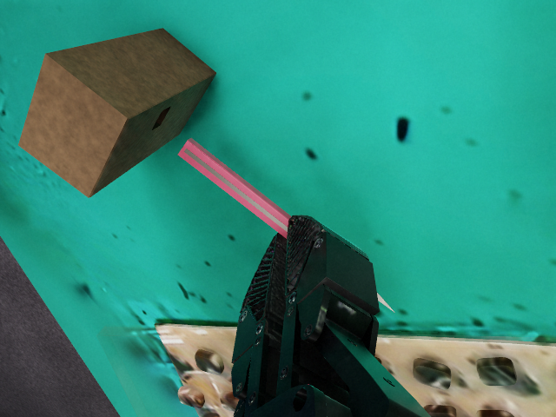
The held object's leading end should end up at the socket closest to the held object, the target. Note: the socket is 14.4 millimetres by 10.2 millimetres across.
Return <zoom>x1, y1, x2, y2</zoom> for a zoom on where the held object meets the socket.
<zoom>120, 70, 250, 200</zoom>
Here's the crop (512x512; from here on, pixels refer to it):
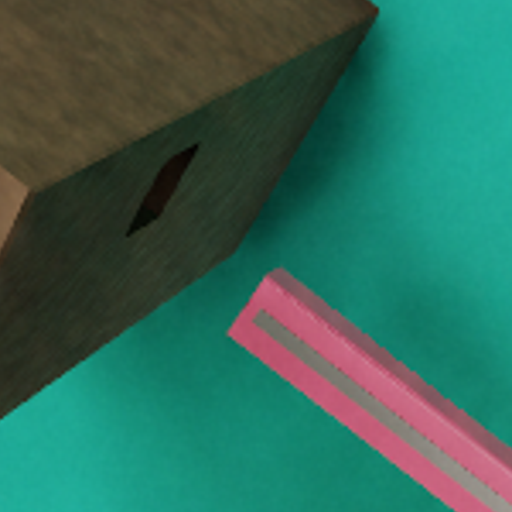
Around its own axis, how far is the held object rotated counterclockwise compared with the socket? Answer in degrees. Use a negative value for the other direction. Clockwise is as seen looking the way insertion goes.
-12
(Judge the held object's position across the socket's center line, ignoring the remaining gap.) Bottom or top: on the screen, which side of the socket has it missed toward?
bottom
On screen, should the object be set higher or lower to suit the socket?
higher
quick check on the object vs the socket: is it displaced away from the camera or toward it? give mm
toward the camera, 3.6 mm
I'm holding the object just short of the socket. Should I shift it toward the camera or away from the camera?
I should shift it away from the camera.
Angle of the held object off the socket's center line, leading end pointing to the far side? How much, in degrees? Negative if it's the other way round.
0
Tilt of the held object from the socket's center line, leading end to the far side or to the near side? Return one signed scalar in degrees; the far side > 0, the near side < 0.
0
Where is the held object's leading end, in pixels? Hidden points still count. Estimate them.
(252, 300)
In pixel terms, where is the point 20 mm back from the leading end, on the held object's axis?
(370, 392)
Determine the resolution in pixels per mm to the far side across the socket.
1.9
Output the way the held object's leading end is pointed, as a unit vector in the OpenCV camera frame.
[-0.78, -0.61, -0.12]
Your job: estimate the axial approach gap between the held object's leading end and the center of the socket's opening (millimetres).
19.1
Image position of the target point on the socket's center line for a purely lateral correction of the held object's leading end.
(273, 280)
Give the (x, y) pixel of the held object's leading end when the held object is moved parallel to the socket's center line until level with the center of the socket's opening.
(138, 209)
